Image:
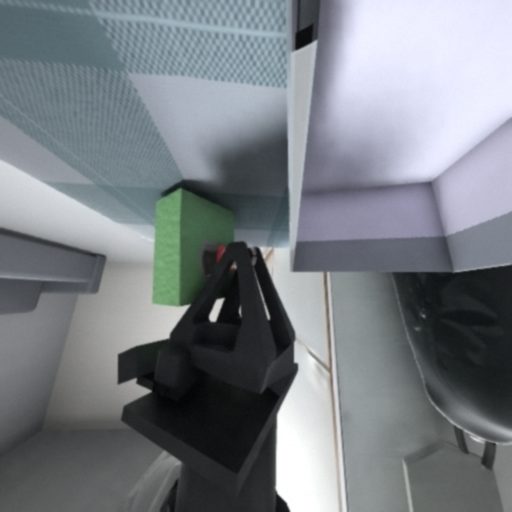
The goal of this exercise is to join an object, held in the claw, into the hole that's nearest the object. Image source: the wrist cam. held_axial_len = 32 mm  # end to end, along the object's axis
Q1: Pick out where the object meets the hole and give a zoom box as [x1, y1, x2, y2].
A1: [170, 220, 270, 320]
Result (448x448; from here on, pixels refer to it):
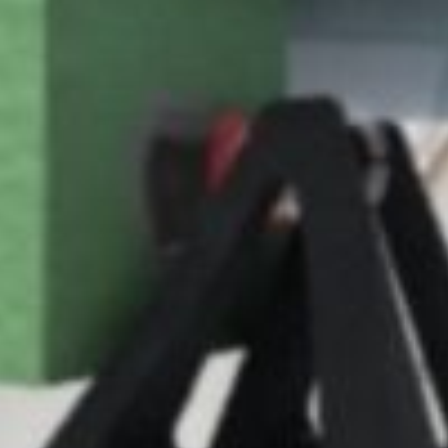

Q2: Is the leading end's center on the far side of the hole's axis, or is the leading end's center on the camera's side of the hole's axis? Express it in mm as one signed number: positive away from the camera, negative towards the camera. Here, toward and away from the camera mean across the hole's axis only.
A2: 6.2

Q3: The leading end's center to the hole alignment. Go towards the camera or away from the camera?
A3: towards

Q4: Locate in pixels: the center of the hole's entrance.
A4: x=199, y=180

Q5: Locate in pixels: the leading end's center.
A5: x=245, y=175

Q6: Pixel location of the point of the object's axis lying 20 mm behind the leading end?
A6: x=327, y=165

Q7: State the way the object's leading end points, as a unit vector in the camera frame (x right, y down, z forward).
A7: [-0.83, 0.10, 0.54]

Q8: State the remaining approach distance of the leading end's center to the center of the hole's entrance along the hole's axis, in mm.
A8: 6.2 mm

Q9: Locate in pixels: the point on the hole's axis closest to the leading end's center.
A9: x=222, y=177

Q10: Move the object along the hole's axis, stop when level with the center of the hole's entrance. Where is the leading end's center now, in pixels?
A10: x=222, y=178

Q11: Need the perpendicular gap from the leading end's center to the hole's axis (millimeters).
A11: 6.2
